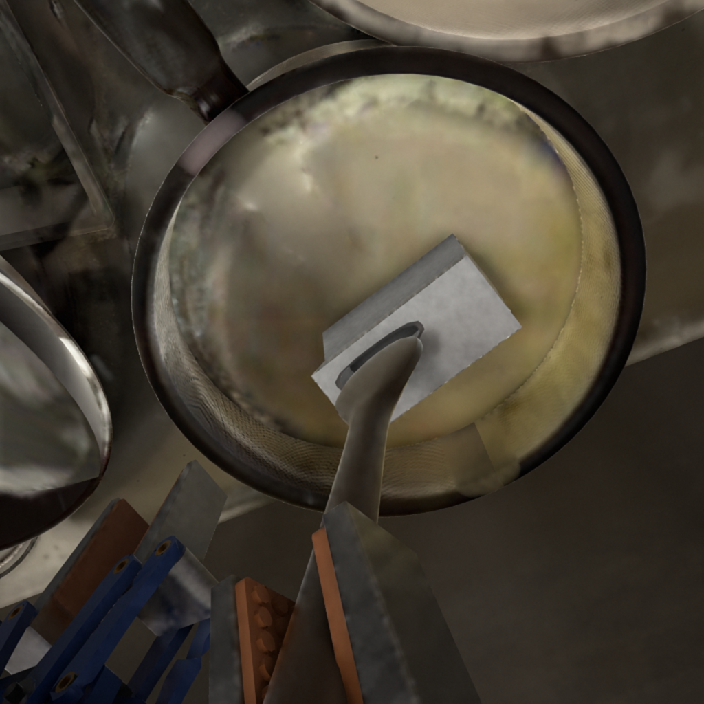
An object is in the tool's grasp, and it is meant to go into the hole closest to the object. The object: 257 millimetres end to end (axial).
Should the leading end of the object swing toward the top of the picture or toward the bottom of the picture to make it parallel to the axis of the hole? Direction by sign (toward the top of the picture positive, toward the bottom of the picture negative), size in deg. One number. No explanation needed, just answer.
-3
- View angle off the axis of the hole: 12°
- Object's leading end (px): x=382, y=355
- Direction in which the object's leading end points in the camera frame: [0.10, -0.24, 0.97]
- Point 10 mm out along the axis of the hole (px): x=376, y=360
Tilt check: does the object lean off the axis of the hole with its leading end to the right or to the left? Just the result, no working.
Left
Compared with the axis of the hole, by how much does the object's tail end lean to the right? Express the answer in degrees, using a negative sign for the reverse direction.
2
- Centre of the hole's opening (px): x=378, y=356
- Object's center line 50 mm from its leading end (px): x=374, y=392
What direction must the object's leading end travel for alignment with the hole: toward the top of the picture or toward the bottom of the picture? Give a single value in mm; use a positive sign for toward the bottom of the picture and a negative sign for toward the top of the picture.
1.3
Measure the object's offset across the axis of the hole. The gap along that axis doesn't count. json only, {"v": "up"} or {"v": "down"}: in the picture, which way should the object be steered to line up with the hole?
{"v": "down"}
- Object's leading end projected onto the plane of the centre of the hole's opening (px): x=383, y=353
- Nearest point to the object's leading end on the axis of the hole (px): x=377, y=358
